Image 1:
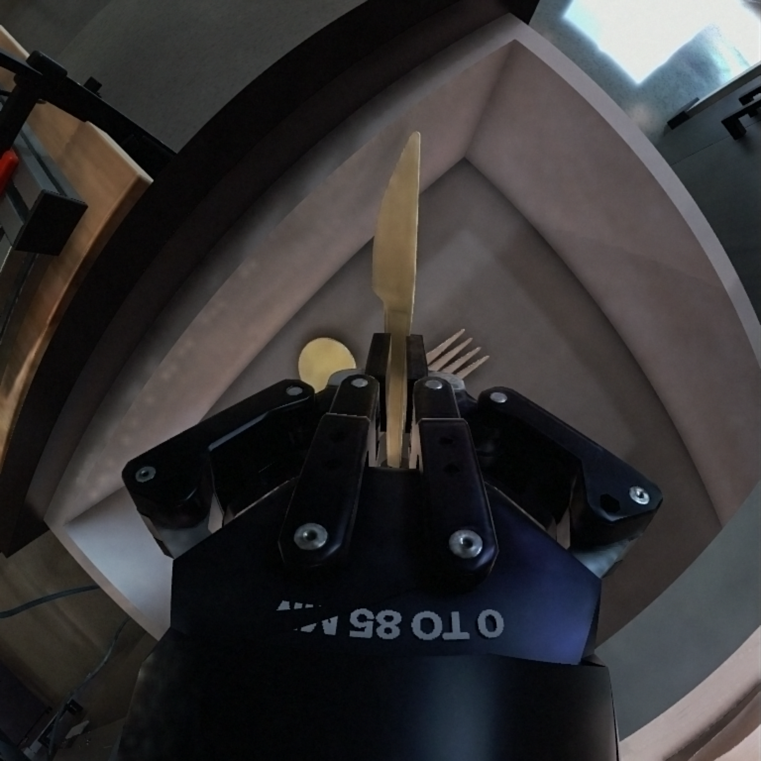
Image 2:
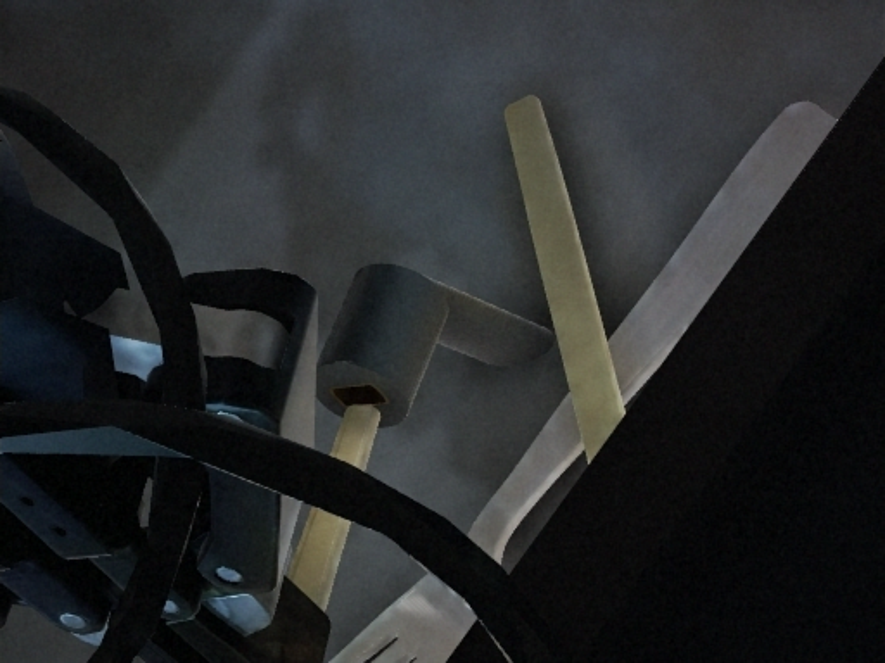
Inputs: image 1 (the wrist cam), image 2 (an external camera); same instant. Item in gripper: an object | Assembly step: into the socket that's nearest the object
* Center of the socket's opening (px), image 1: (398, 471)
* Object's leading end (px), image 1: (393, 465)
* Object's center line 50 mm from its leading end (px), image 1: (396, 385)
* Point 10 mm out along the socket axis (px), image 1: (400, 457)
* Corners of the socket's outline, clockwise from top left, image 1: (388, 465), (409, 468), (408, 476), (388, 474)
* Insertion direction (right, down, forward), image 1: [-0.08, 0.82, 0.57]
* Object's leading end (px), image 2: (365, 408)
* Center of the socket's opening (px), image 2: (359, 395)
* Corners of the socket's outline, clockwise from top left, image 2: (330, 389), (373, 384), (387, 402), (345, 406)
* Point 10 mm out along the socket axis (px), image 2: (342, 434)
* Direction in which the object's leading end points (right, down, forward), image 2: [0.25, -0.76, 0.61]
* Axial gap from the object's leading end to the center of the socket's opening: 4 mm
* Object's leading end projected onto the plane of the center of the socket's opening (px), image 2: (370, 394)
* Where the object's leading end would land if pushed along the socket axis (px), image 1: (393, 470)
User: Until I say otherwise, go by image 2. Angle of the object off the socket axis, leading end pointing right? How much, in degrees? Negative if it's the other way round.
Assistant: -3
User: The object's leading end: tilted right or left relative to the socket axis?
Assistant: Left
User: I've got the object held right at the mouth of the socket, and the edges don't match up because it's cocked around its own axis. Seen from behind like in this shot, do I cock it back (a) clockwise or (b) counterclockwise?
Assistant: b
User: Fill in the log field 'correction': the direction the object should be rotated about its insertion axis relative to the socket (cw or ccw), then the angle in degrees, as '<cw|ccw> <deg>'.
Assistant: ccw 16
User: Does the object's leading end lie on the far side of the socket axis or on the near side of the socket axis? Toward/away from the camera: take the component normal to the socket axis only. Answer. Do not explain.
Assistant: Near side
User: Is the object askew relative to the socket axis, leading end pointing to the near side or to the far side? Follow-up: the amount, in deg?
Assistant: Far side, 3°
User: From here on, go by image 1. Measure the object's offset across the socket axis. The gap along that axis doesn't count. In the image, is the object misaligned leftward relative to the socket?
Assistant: Yes
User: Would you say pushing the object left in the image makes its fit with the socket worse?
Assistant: Yes
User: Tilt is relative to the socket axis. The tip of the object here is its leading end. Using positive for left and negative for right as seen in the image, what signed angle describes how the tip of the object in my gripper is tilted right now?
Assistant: -4°
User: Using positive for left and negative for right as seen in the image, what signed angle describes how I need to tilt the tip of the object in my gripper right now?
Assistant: 4°
